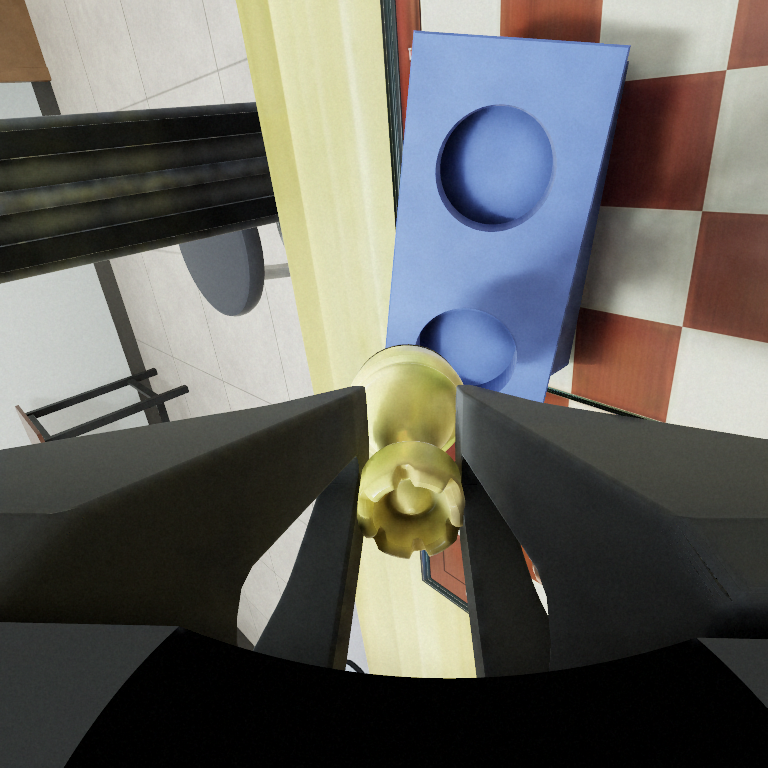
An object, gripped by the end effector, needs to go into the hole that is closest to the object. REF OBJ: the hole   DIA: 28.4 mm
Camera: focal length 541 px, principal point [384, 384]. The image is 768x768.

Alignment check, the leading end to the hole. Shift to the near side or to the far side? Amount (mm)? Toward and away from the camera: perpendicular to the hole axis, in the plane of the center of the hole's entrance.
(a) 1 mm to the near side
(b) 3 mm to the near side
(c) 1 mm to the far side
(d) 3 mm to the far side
d
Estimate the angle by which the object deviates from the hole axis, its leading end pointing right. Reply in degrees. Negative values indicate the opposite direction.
-10
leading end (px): [406, 393]
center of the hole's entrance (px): [464, 357]
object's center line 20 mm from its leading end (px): [408, 441]
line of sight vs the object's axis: 27°
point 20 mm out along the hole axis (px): [459, 388]
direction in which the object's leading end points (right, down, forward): [0.02, -0.43, 0.90]
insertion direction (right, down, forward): [0.19, -0.42, 0.88]
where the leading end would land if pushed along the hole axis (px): [426, 336]
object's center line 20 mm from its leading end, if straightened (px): [389, 440]
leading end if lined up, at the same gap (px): [454, 419]
